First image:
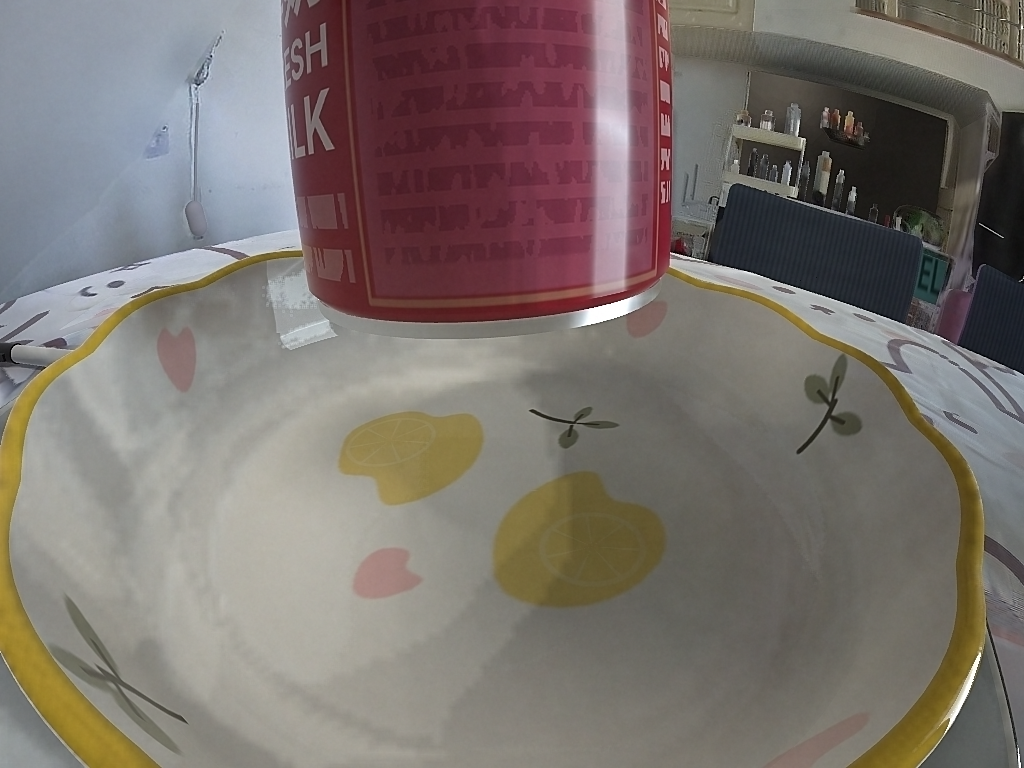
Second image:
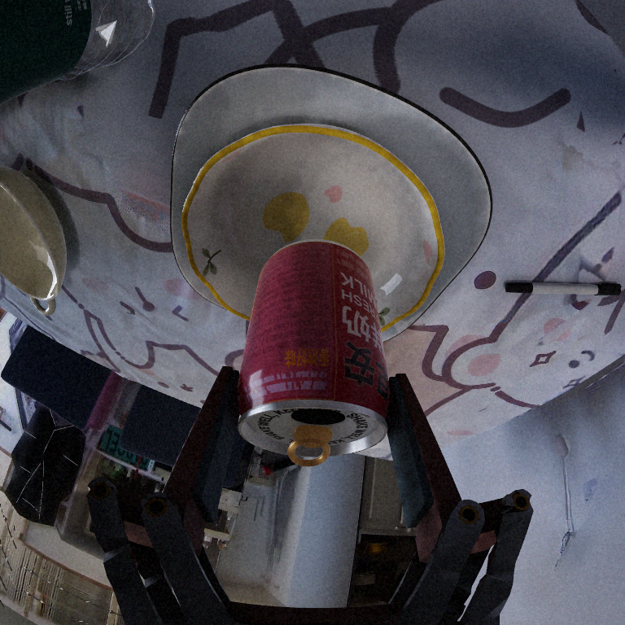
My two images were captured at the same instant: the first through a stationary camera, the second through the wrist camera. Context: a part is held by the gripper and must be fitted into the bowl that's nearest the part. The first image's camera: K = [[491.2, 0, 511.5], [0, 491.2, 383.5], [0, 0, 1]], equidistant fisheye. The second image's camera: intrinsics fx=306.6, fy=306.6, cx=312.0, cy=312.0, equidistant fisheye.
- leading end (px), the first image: (489, 277)
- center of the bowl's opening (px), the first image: (501, 329)
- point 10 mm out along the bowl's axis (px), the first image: (506, 268)
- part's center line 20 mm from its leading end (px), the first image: (482, 168)
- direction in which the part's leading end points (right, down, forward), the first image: [0.04, 0.89, 0.45]
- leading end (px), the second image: (315, 284)
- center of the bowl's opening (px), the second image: (306, 259)
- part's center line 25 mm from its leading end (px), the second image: (315, 317)
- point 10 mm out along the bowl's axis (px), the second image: (303, 271)
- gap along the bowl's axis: 4.7 mm
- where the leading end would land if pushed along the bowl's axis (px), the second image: (316, 278)
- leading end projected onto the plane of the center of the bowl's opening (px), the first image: (487, 301)
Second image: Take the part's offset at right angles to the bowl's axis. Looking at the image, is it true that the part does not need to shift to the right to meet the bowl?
Yes
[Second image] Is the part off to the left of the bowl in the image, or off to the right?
It's off to the right.
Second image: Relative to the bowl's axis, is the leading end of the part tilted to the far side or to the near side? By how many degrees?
3 degrees to the far side
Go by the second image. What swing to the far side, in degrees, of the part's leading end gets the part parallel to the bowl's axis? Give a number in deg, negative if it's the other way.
-3
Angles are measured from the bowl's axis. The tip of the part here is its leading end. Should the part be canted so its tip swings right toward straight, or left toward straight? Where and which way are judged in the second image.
Right
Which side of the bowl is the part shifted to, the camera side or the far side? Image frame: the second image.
The far side, 12.6 mm.
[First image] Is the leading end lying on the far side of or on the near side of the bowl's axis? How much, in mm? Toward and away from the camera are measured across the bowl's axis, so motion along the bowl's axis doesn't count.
14.6 mm to the far side
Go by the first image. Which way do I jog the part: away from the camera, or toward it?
toward
